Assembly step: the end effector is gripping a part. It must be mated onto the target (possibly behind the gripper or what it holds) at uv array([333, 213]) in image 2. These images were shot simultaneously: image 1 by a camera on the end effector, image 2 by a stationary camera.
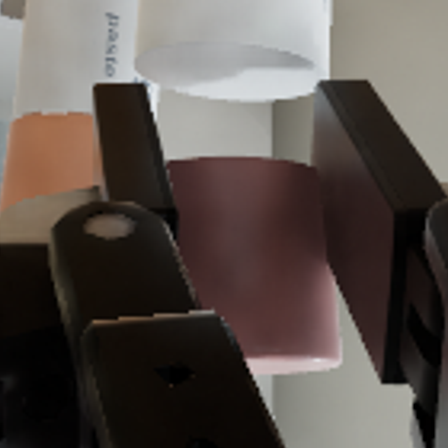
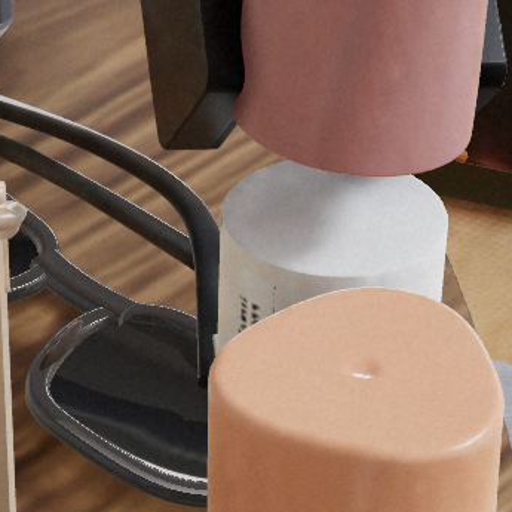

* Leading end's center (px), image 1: (223, 179)
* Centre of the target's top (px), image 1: (229, 73)
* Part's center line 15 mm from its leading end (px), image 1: (228, 292)
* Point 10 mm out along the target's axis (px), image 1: (225, 143)
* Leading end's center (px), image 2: (350, 118)
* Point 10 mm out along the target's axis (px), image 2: (338, 140)
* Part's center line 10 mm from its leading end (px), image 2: (363, 39)
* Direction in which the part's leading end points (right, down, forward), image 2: [-0.08, 0.82, 0.57]
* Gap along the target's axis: 14 mm
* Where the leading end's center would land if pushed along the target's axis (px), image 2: (343, 224)
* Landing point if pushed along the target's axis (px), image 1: (229, 79)
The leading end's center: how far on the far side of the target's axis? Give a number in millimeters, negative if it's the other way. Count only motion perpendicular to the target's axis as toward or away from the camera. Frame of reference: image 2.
-2
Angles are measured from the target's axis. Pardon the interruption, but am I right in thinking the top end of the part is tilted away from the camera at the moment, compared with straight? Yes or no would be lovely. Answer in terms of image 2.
Yes
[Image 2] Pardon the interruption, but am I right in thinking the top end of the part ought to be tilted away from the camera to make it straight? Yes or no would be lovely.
No
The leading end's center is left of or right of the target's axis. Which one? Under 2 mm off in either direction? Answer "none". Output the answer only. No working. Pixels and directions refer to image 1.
none
